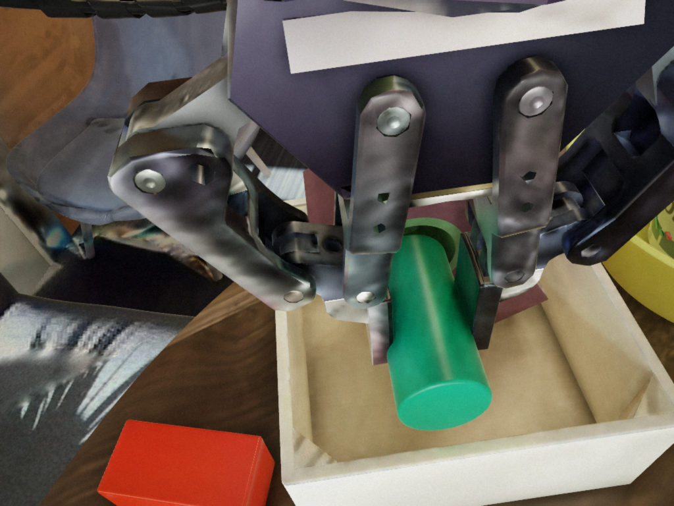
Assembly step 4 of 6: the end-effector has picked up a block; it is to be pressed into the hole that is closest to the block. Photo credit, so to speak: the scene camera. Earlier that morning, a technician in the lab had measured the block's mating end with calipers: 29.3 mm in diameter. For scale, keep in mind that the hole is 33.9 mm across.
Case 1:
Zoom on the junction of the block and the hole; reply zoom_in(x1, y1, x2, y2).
zoom_in(300, 180, 600, 480)
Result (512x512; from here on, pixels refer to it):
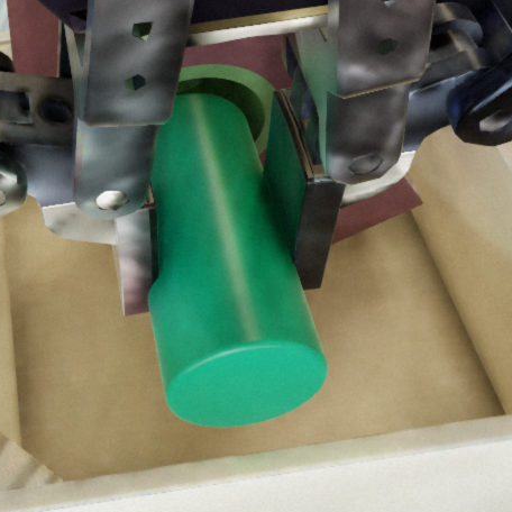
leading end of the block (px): (183, 138)
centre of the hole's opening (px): (190, 131)
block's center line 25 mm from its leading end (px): (208, 226)
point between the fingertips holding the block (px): (209, 261)
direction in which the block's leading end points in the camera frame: [-0.10, -0.70, 0.71]
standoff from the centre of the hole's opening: 0.002 m
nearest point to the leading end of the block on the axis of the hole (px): (191, 136)
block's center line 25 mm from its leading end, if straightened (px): (208, 231)
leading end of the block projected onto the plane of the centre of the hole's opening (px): (181, 133)
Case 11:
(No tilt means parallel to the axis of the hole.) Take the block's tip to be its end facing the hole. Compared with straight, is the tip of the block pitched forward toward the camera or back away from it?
The tip is pitched back away from the camera.
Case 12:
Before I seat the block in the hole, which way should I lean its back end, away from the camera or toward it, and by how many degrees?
Away from the camera, by 4 degrees.
